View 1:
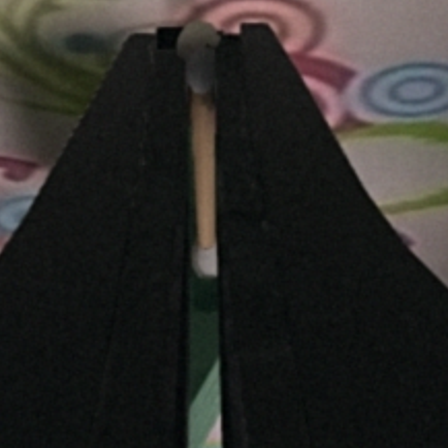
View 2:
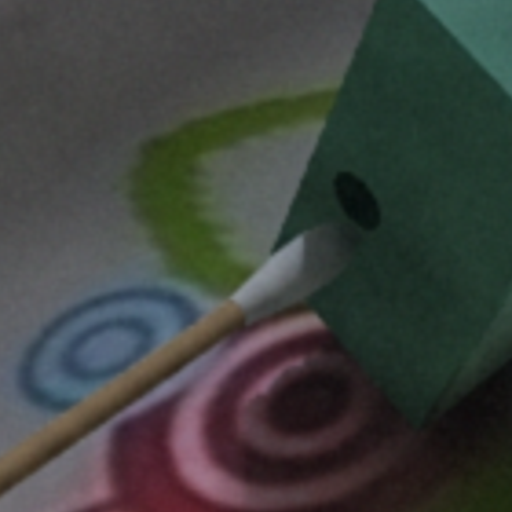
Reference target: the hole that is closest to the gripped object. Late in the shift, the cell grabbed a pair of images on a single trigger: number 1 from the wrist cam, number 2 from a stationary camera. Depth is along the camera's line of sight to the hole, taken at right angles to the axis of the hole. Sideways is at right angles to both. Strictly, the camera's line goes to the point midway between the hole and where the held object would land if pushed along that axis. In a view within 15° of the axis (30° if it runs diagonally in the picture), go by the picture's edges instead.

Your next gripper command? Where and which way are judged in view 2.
Move the gripped object 1.8 mm toward the top of the picture and 1.6 mm nearer to the camera. Then slide it straight in.
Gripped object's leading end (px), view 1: [207, 268]
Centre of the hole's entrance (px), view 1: [207, 290]
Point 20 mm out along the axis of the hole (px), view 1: [208, 237]
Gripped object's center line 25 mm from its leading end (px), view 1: [205, 202]
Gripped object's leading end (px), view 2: [354, 230]
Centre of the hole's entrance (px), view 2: [356, 200]
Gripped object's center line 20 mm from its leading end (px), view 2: [150, 373]
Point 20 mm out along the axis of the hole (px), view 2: [150, 343]
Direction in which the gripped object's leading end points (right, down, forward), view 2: [0.68, -0.39, 0.62]
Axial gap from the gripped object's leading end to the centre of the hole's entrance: 0.7 mm
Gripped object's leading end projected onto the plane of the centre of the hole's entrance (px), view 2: [361, 226]
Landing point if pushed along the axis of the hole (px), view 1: [207, 270]
